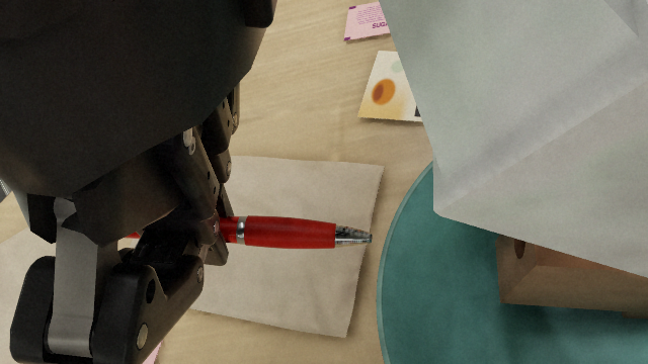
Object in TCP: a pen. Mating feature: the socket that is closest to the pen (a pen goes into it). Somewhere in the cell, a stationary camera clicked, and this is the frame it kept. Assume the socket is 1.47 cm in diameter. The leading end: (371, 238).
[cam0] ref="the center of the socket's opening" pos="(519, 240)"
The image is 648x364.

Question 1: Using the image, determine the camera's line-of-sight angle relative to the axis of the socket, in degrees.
74°
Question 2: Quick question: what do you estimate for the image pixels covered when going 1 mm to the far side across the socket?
0.8
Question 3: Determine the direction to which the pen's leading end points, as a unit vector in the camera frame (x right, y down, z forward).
[1.00, 0.05, -0.07]
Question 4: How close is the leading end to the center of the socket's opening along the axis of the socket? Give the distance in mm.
57.0 mm
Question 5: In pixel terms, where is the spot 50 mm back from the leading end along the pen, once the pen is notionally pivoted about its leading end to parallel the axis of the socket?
(253, 231)
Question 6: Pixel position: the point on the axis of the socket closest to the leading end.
(372, 231)
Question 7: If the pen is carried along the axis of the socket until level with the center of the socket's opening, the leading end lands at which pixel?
(515, 246)
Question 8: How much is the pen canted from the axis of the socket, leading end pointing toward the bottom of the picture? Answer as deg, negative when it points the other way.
0
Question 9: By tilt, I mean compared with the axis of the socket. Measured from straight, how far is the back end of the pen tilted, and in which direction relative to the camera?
2°, toward the camera
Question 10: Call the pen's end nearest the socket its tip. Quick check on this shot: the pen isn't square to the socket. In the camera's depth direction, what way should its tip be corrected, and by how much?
Toward the camera, 2°
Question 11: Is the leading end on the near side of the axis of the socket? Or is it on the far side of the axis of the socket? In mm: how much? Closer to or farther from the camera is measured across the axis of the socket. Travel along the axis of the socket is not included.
far side, 5.7 mm
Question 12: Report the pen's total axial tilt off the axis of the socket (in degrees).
2°
